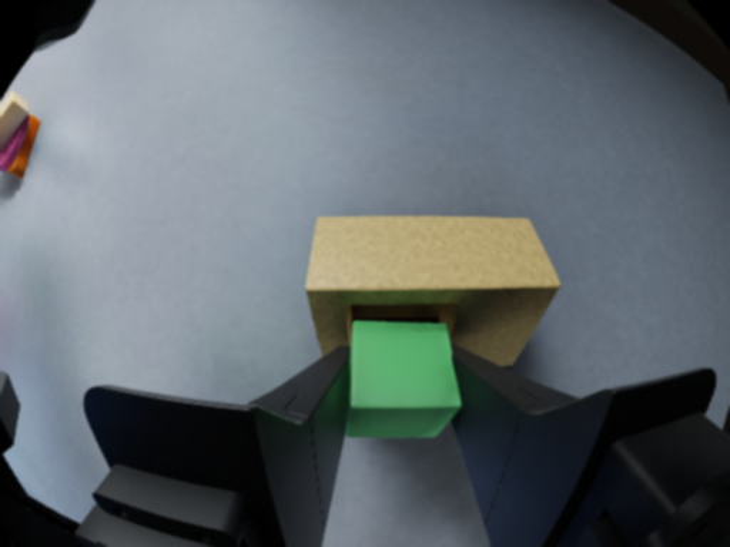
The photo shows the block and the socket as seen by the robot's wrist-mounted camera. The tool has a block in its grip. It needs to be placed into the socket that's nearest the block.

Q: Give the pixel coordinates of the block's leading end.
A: (394, 341)

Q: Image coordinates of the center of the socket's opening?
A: (400, 333)

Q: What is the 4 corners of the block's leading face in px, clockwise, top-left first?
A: (354, 315), (446, 319), (427, 361), (349, 359)

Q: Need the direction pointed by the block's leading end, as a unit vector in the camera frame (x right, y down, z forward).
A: [-0.01, -0.71, 0.70]

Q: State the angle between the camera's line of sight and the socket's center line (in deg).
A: 56.8

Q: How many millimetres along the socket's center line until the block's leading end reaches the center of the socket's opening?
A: 2 mm

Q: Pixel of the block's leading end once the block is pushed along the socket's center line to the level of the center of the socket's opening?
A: (394, 336)

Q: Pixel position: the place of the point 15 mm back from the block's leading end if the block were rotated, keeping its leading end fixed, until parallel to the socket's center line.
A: (396, 382)

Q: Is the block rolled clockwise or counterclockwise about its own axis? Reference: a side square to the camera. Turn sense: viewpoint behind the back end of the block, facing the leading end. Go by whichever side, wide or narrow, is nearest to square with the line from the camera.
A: clockwise

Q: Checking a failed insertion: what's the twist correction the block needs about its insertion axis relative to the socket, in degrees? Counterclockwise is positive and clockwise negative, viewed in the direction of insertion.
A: 6.4°

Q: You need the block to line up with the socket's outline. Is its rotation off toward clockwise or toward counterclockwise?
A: It's off toward clockwise.

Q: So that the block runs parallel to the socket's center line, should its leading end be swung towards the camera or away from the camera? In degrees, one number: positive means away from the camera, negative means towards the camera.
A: -1.3
